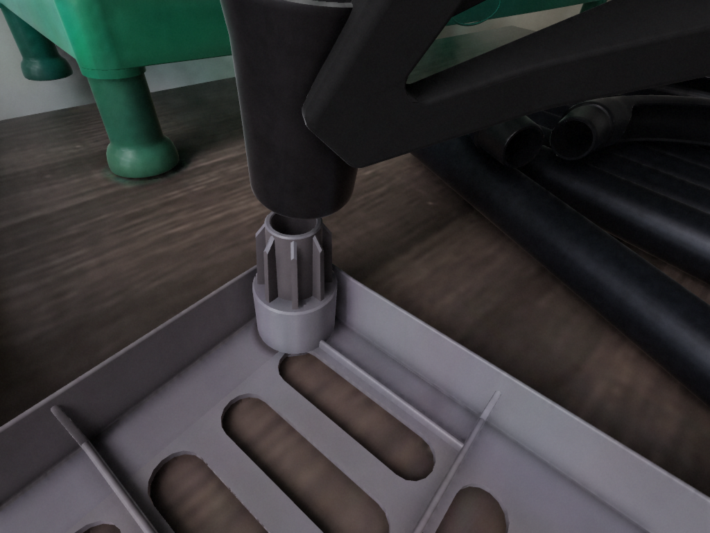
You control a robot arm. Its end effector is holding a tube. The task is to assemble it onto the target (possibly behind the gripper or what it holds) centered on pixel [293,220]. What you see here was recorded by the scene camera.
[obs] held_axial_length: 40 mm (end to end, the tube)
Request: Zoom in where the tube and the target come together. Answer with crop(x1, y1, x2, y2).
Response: crop(170, 0, 600, 430)
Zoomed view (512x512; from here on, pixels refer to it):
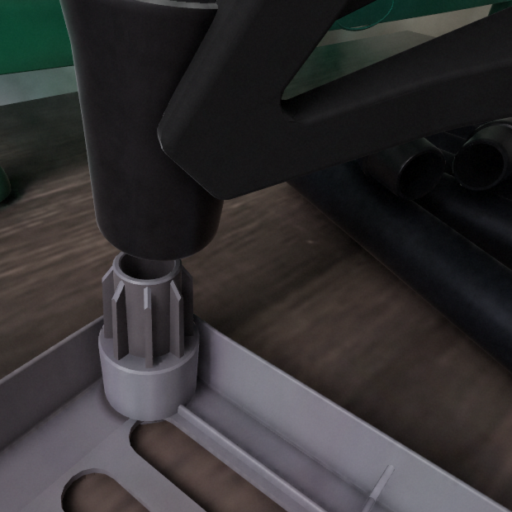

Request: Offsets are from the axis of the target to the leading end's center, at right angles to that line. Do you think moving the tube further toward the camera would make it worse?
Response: Yes

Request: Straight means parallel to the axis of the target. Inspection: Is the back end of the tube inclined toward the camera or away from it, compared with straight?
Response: The back end is inclined 7° toward the camera.

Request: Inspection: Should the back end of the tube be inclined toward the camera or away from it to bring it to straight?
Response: The back end should be inclined 7° away from the camera.

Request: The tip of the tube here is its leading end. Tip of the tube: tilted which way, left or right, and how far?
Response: 3° to the left
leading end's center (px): (158, 223)
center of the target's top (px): (147, 262)
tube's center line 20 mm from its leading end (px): (162, 121)
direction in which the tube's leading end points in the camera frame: [-0.13, 0.64, 0.76]
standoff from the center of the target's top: 10.9 mm
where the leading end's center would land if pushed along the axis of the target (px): (159, 269)
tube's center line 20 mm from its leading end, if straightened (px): (155, 114)
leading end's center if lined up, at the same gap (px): (145, 216)
